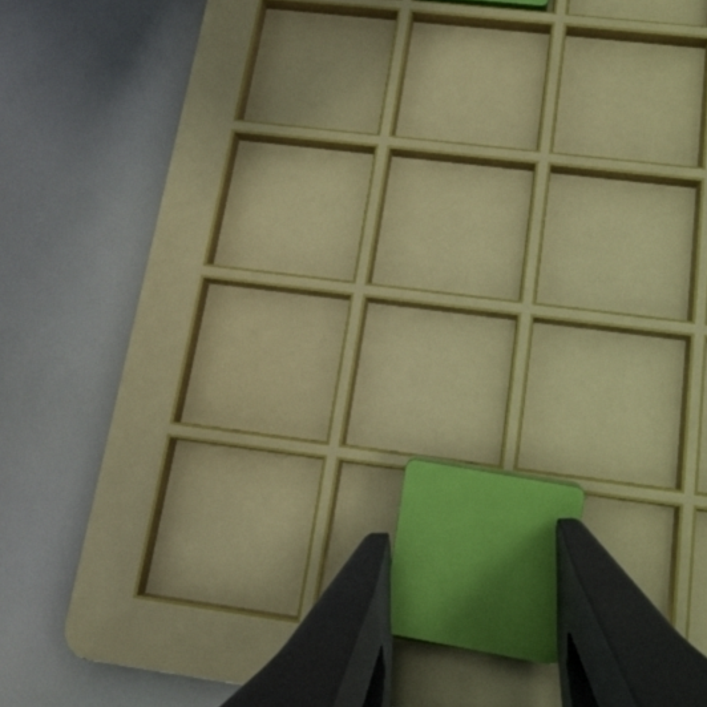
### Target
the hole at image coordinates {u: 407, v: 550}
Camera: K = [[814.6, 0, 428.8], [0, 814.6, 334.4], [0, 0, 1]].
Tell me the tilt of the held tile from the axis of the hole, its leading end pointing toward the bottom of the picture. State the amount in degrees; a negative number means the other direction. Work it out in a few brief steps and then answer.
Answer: Leading end at [482, 553]
10 mm back along its center line: [479, 575]
If it were straight, that would be at [484, 555]
The difference has a component of 20.3 px toward the bottom of the picture
At about 7.93 px/mm, that's 20.3 / 7.93 = 2.6 mm
Its rear end leans asin(2.6 / 10) = 15° that way, so its leading end points toward the top of the picture
So: -15

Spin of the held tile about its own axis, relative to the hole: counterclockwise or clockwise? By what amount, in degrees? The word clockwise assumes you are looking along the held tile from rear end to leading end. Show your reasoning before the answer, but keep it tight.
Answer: Across its leading end, its midline runs from [397, 538] to [570, 569]
Matched to the hole, that would run from [396, 541] to [570, 566]
So it's rolled about 2° clockwise
So: 2° clockwise

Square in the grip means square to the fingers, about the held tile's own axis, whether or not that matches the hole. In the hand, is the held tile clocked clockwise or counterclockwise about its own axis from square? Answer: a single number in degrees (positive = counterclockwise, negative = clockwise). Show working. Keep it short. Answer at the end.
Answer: Across its leading end, its midline runs from [397, 538] to [570, 569]
Square in the fingers, that would run from [396, 552] to [571, 555]
So it's rolled about 9° clockwise
So: -9

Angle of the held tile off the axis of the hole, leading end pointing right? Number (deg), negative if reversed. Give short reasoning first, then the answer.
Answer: Leading end at [482, 553]
10 mm back along its center line: [479, 575]
If it were straight, that would be at [484, 555]
The difference has a component of 4.4 px left
At about 7.65 px/mm, that's 4.4 / 7.65 = 0.6 mm
Its rear end leans asin(0.6 / 10) = 3° that way, so its leading end points right
So: +3

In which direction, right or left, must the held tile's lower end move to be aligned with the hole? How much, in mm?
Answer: 12.0 mm left

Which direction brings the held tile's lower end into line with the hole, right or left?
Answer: Left
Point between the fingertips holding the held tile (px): [472, 560]
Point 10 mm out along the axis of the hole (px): [402, 552]
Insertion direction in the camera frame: [0.05, 0.23, 0.97]
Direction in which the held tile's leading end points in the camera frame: [0.11, -0.02, 0.99]

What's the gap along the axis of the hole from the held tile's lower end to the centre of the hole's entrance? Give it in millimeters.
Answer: Unclear when looking along the axis: roughly 11 to 26 mm. A side view would settle it.
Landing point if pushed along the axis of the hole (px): [481, 551]
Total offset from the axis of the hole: 12.0 mm
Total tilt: 15°
